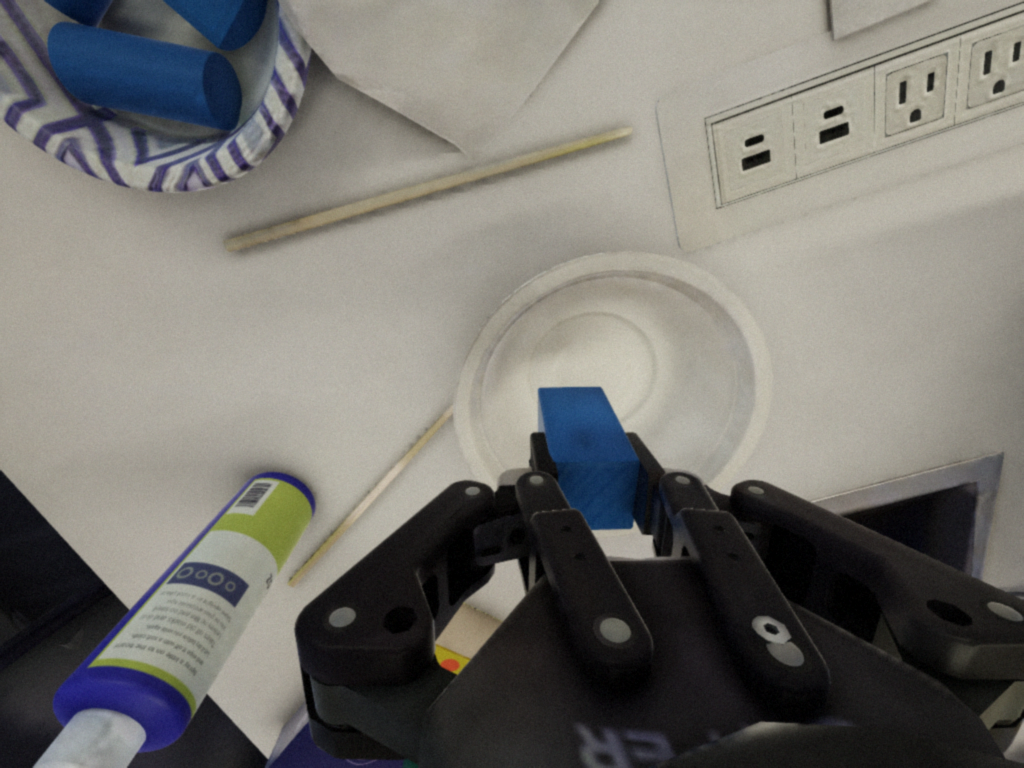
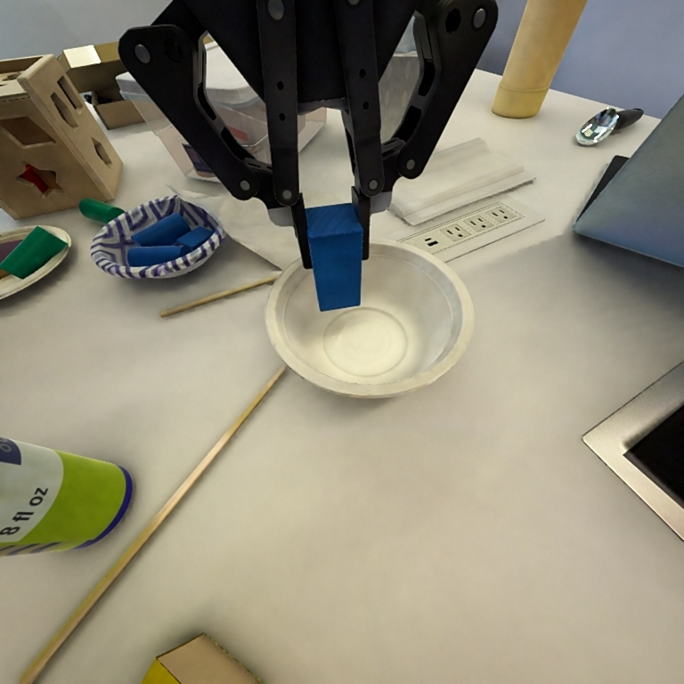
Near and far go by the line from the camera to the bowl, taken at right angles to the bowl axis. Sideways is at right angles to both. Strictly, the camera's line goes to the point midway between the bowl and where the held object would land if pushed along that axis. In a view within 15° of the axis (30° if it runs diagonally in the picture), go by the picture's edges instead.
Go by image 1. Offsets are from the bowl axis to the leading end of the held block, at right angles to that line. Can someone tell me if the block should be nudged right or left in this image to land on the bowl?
It should be nudged right.
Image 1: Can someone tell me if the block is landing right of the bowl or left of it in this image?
It's landing left of it.
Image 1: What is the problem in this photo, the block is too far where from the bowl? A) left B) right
A
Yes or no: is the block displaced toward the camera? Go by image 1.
Yes
